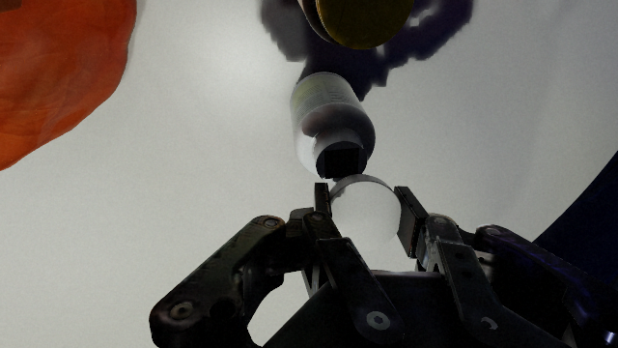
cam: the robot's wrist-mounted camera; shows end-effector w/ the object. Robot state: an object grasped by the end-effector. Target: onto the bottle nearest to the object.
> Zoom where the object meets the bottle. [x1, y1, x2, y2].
[260, 90, 410, 240]
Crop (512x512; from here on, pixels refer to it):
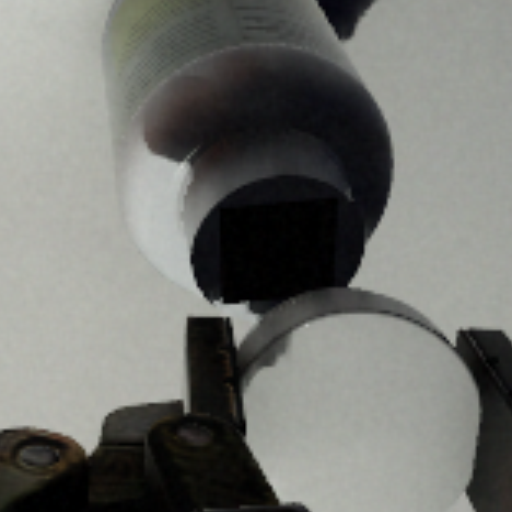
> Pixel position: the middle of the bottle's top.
[278, 252]
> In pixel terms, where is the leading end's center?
[335, 393]
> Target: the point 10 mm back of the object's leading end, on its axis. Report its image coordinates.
[346, 418]
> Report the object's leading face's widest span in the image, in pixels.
222 px
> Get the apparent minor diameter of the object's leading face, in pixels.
204 px
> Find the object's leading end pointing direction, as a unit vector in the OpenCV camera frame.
[0.00, -0.27, 0.96]
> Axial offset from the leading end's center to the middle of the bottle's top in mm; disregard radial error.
27.8 mm
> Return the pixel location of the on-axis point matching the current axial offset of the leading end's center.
[310, 350]
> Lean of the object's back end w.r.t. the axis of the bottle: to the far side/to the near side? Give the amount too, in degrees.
Near side, 20.7°
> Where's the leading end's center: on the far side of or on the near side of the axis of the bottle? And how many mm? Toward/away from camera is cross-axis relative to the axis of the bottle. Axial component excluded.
Far side, 10.6 mm
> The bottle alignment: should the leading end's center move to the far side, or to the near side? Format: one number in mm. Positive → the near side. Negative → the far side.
10.6
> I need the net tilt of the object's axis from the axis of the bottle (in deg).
20.7°
